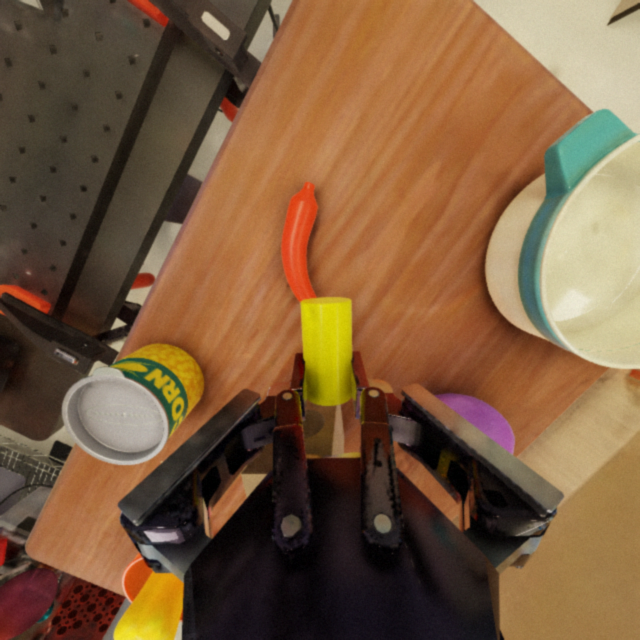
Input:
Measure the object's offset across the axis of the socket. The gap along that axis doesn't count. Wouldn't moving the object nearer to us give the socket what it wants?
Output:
No
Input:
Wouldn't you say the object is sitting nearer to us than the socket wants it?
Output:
Yes
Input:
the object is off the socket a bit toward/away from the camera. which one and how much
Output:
toward, 6 mm
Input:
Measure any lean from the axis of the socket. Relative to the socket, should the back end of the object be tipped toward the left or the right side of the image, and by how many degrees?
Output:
Toward the left side, 5 degrees
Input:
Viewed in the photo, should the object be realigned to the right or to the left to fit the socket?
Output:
Left
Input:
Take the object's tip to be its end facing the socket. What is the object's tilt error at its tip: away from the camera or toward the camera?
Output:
The tip is off by 3° toward the camera.
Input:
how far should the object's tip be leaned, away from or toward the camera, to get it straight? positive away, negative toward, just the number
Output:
+3°
